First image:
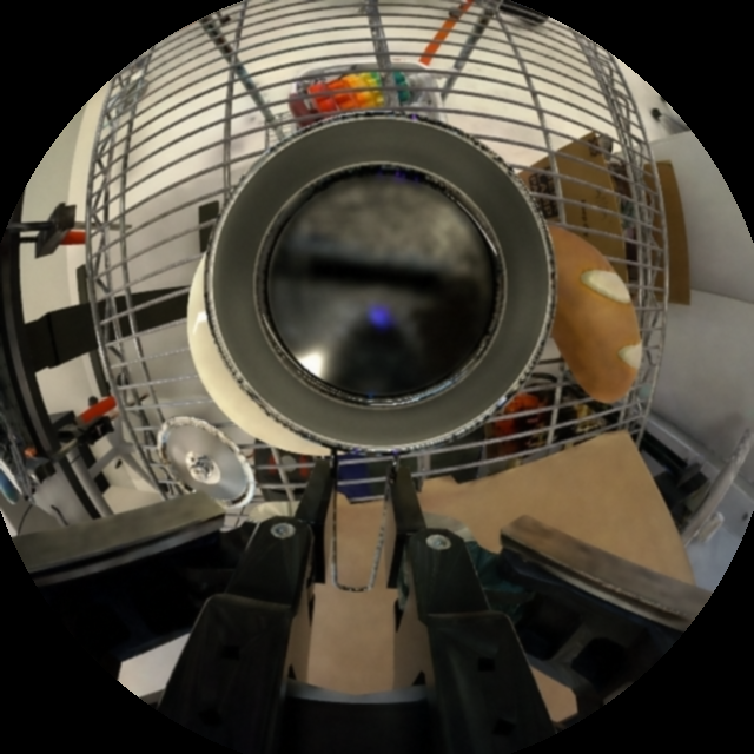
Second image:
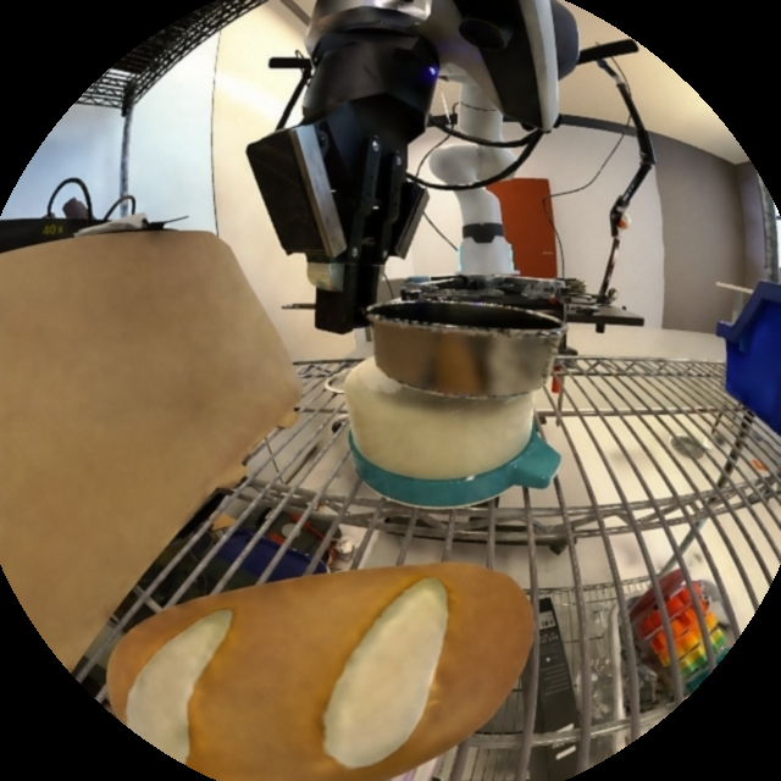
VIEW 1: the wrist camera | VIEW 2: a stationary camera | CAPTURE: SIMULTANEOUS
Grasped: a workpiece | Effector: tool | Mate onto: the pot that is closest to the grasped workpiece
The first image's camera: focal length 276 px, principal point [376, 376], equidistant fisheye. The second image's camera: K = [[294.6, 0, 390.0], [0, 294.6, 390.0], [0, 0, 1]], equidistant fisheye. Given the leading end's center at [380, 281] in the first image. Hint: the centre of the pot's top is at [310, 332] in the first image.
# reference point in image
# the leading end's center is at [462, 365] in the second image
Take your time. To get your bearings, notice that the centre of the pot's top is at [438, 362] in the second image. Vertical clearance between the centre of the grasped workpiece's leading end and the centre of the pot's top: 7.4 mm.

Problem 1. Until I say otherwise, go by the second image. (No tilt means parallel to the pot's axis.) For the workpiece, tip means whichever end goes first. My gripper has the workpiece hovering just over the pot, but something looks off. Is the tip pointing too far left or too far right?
Too far left.
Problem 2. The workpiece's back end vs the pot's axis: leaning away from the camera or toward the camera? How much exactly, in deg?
Away, 1 degree
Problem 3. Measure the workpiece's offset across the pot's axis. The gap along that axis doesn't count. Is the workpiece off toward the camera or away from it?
toward
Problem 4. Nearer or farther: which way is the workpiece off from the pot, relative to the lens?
Nearer
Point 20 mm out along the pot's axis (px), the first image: [298, 344]
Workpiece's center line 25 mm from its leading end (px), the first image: [382, 269]
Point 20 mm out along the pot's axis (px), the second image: [436, 330]
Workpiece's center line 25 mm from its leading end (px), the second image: [465, 316]
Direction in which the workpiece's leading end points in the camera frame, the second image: [0.00, 0.92, 0.39]
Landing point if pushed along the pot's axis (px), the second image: [462, 379]
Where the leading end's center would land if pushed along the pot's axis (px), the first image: [379, 281]
